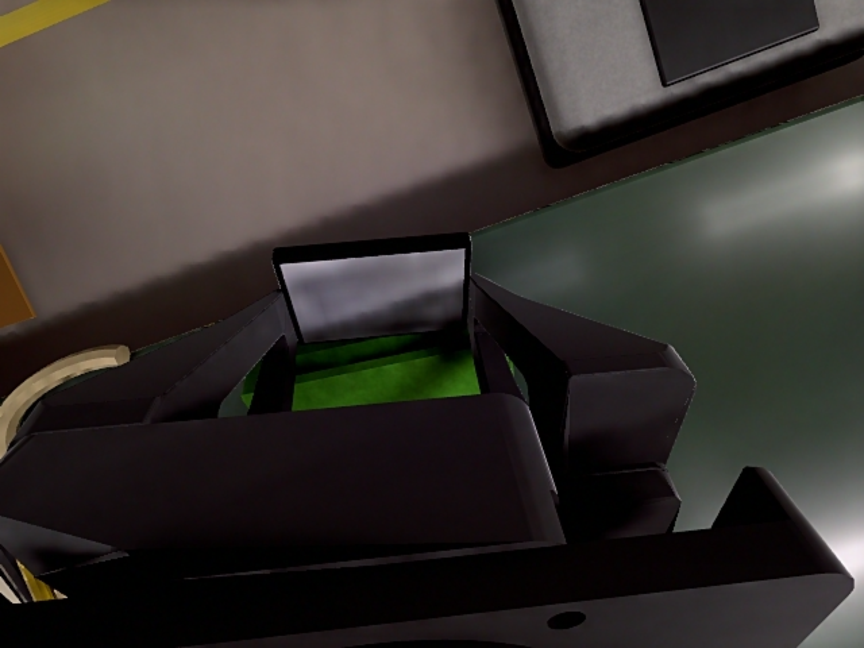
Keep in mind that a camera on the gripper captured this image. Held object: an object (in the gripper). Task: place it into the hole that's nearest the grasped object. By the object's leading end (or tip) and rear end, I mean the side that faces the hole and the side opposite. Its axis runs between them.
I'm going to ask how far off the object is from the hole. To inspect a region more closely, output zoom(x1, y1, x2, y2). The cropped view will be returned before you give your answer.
zoom(180, 130, 630, 580)
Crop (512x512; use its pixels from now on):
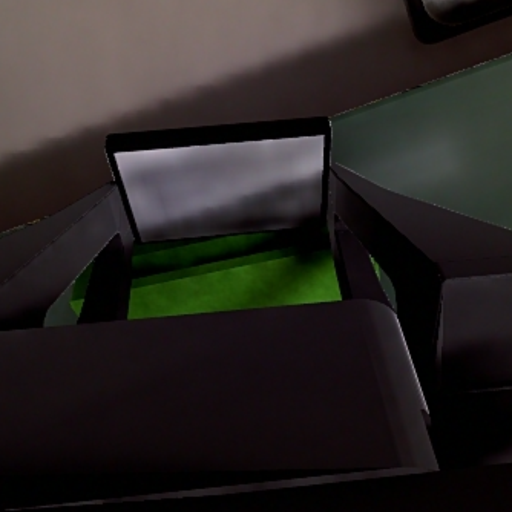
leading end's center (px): [231, 229]
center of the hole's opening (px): [203, 253]
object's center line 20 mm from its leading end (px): [224, 174]
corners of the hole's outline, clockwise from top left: [110, 261], [298, 222], [302, 244], [106, 284]
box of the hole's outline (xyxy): [106, 222, 302, 284]
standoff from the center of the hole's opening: 5 mm
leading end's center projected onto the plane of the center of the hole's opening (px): [236, 242]
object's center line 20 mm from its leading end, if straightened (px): [210, 172]

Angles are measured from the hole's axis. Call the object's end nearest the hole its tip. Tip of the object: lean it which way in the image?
Right

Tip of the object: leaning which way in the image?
Left

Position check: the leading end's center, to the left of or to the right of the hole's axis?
right

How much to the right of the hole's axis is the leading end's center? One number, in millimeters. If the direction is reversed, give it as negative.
9

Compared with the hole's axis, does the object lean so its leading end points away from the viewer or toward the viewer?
away

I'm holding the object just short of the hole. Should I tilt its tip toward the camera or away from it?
Toward the camera.

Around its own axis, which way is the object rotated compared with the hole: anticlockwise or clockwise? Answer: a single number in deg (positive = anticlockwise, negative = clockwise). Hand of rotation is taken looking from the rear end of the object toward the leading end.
0

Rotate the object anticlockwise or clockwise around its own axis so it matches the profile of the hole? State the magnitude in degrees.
0°
